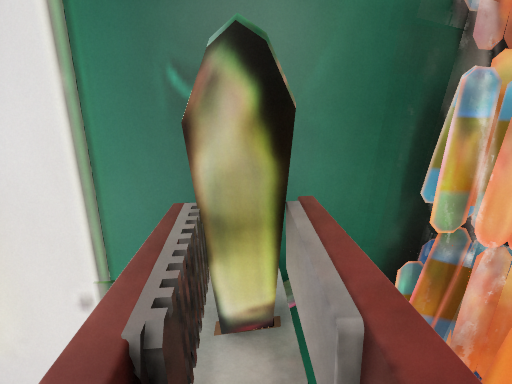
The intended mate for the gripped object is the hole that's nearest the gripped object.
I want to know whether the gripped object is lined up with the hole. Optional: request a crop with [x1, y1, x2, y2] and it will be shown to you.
[130, 84, 430, 384]
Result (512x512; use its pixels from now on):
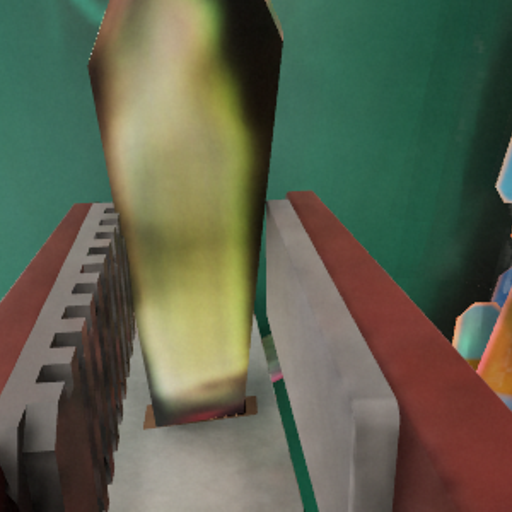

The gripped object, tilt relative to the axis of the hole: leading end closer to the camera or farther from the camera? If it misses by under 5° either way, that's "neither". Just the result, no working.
farther

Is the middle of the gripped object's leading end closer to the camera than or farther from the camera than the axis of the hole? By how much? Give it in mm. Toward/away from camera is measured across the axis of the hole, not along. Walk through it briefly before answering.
Leading end at (200, 412), hole at (201, 412)
Gap along the axis ≈ 3.7 mm
Pushed straight in, it lands at (201, 426)
Its miss has a component of 14.0 px closer to the camera
Scale that way ≈ 3.63 px/mm
Offset = 14.0 / 3.63 = 3.9 mm
Final answer: 3.9 mm closer
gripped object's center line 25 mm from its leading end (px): (196, 346)
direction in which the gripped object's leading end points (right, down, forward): [0.01, 0.74, 0.67]
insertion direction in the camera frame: [0.04, 0.93, 0.36]
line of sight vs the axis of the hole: 46°
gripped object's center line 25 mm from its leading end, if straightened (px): (194, 308)
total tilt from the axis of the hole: 21°
